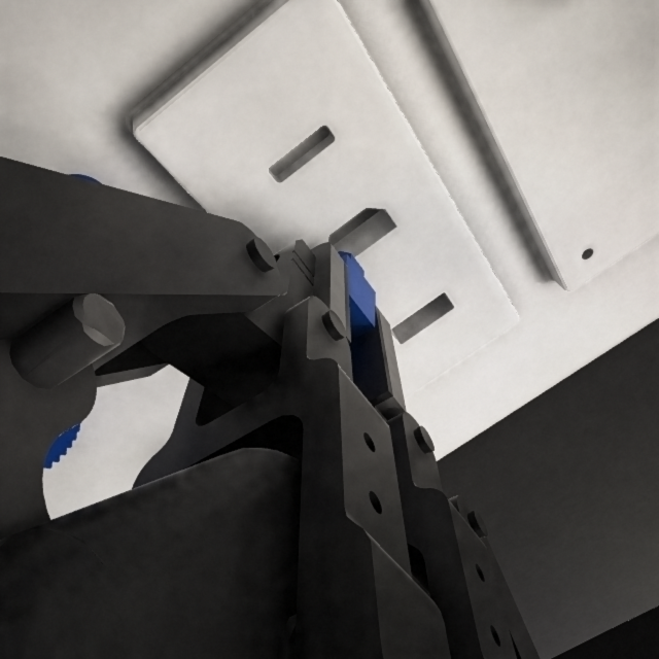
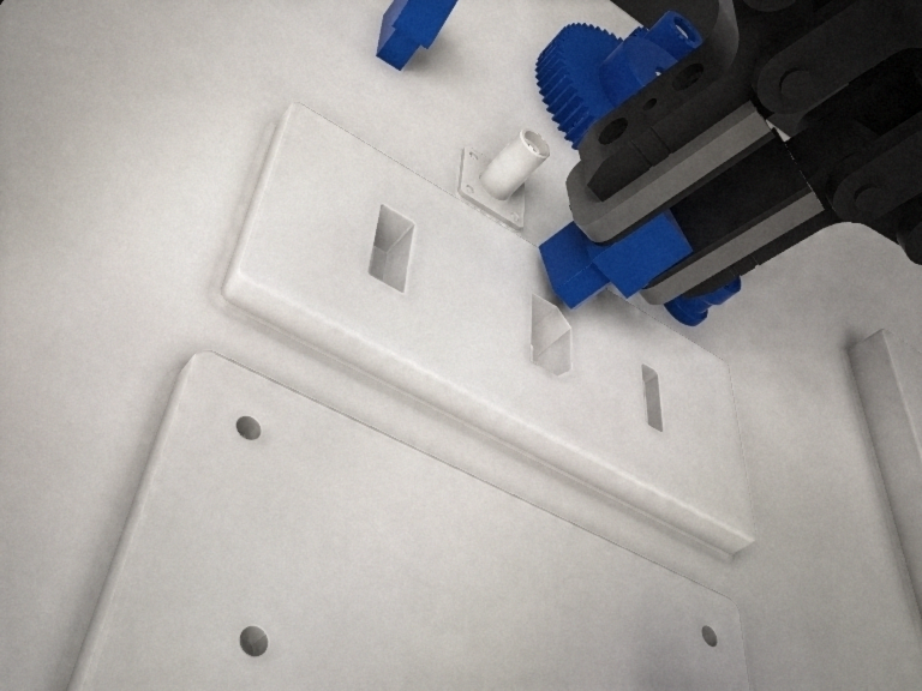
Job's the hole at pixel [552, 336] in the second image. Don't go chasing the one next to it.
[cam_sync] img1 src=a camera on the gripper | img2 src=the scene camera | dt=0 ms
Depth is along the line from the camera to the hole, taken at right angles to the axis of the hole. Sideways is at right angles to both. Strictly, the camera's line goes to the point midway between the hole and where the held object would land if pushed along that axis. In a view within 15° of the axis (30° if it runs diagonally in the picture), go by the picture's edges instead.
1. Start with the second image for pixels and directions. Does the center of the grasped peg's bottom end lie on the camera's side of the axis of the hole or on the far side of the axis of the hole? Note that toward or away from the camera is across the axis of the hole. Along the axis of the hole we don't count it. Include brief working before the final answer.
The second image: leading end at (557, 280), hole at (552, 336)
The first image: leading end at (328, 275), hole at (357, 235)
Let g be the gap along the axis, d the offset away from the second image's camera, and s the offset downward in the second image
s ≈ -7.9 mm
In the second image it looks 8.1 mm out along the axis: 0.83 g + 0.56 d + 0.01 s = 8.1
In the first image it looks -11.7 mm across the axis (right is positive): -0.88 d + 0.48 s = -11.7
Solving: g = 3.8 mm, d = 9.0 mm
Answer: far side
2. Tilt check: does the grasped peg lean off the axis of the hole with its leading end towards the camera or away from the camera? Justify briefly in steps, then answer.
If it were straight, the grasped peg would be seen about 58° from end-on
It's seen about 78° from end-on
Its rear end leans 78 - 58 = 20° away from the camera, so its leading end points towards the camera
Answer: towards
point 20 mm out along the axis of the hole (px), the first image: (384, 276)
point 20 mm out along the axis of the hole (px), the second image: (621, 278)
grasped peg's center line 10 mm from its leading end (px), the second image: (597, 251)
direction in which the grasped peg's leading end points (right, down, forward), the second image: [-0.77, 0.56, 0.32]
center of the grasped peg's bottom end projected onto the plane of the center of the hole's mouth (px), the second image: (545, 291)
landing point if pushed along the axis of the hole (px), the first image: (324, 267)
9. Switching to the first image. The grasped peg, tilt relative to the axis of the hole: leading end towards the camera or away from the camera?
away
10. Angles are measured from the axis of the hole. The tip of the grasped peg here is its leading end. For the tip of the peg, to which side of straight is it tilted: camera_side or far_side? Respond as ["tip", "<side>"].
["tip", "far_side"]
